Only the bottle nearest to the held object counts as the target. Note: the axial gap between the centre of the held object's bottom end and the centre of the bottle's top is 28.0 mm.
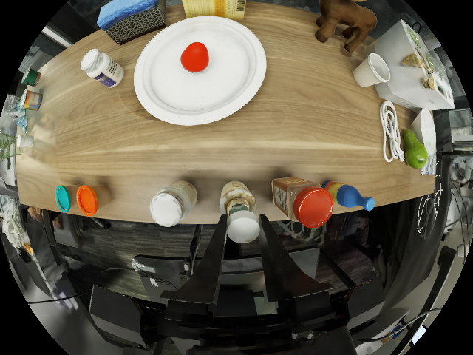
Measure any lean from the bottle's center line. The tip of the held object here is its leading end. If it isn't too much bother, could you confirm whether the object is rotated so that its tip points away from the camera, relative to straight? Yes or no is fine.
No
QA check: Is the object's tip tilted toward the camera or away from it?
The tip is tilted 13° toward the camera.
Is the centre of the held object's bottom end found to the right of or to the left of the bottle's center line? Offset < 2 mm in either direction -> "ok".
ok
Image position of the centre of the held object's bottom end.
[242, 223]
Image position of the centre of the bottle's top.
[239, 213]
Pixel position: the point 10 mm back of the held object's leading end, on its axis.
[243, 231]
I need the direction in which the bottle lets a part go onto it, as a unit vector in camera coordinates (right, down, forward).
[-0.06, -0.11, 0.99]
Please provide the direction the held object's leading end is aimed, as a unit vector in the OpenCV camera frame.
[-0.04, -0.35, 0.94]
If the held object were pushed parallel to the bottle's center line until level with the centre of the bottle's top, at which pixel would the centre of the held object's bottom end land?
[240, 213]
